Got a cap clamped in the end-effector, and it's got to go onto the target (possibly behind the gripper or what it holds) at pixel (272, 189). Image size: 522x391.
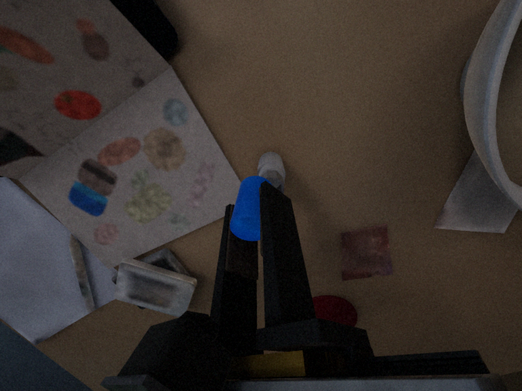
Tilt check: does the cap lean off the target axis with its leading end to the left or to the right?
Right

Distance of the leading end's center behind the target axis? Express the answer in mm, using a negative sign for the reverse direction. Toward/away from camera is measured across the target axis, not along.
-1.4

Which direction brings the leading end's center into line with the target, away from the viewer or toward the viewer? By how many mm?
1.4 mm away

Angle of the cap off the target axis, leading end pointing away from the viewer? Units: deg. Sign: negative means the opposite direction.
-20

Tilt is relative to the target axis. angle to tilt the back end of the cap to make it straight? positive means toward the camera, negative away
+20°
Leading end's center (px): (256, 189)
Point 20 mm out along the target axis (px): (272, 199)
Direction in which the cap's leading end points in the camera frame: [0.10, -0.67, 0.74]
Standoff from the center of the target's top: 4.8 mm
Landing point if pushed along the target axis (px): (256, 186)
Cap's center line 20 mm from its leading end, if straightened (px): (255, 200)
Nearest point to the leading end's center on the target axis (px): (272, 191)
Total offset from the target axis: 11.4 mm
